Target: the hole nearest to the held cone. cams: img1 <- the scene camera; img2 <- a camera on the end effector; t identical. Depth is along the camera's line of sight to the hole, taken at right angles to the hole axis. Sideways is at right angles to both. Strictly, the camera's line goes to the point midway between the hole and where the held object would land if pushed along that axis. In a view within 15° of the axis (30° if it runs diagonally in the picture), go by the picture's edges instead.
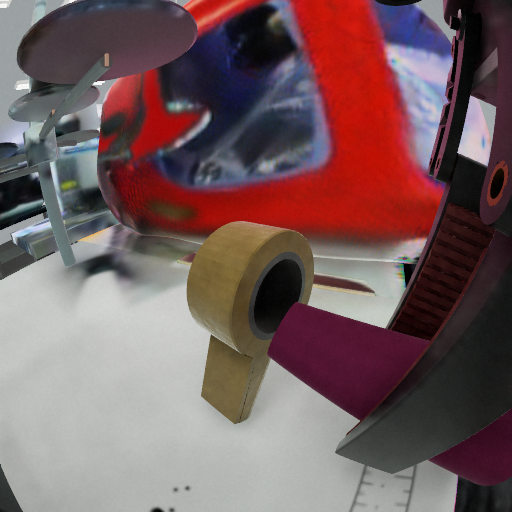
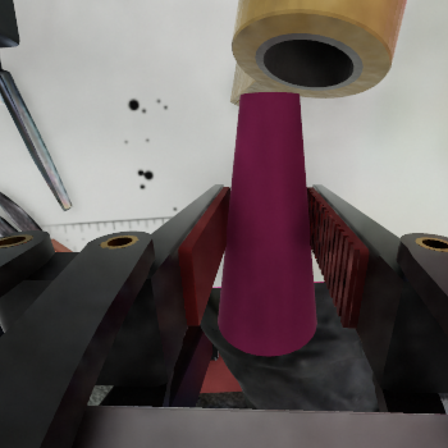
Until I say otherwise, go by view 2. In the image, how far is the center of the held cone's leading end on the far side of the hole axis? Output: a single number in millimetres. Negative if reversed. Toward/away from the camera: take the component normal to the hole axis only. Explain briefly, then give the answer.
View 2: leading end at (269, 94), hole at (307, 67)
View 1: leading end at (283, 329), hole at (280, 297)
Let g be the gap along the axis, d the offset away from view 2's camera, and s the offset to the right in view 2
s ≈ -11.2 mm
In view 2 it looks 9.9 mm out along the axis: 0.9 g + 0.43 d + 0.02 s = 9.9
In view 1 it looks 10.1 mm across the axis (down is positive): 0.76 d - 0.65 s = 10.1
Solving: g = 9.5 mm, d = 3.7 mm
So: 3.7

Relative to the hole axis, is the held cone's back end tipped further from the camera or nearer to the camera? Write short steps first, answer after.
If it were straight, the held cone would be seen about 70° from end-on
It's seen about 86° from end-on
Its back end leans 86 - 70 = 16° further from the camera, so its leading end points nearer to the camera
So: further

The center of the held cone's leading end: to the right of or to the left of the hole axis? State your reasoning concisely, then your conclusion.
Leading end at (269, 94), hole at (307, 67)
Gap along the axis ≈ 9.5 mm
Pushed straight in, it lands at (274, 66)
Its miss has a component of 32.0 px to the left
Scale that way ≈ 2.87 px/mm
Offset = 32.0 / 2.87 = 11.1 mm
So: left

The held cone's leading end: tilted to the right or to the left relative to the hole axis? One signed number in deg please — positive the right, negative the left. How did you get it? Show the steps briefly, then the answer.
Leading end at (269, 94)
50 mm back along its center line: (268, 223)
If it were straight, that would be at (245, 229)
The difference has a component of 21.7 px to the right
At about 2.43 px/mm, that's 21.7 / 2.43 = 8.9 mm
Its back end leans asin(8.9 / 50) = 10° that way, so its leading end points to the left
So: -10
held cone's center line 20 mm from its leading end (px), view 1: (334, 355)
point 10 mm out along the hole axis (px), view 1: (302, 305)
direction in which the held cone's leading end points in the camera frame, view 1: [-0.84, -0.38, 0.37]
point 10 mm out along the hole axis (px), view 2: (301, 97)
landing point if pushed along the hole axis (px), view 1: (262, 319)

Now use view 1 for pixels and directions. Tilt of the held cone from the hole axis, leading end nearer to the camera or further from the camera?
nearer

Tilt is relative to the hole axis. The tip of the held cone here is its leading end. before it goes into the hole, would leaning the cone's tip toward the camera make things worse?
yes

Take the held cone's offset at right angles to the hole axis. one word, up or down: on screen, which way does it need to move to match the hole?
up

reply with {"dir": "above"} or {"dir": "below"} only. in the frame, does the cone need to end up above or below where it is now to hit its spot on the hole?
{"dir": "above"}
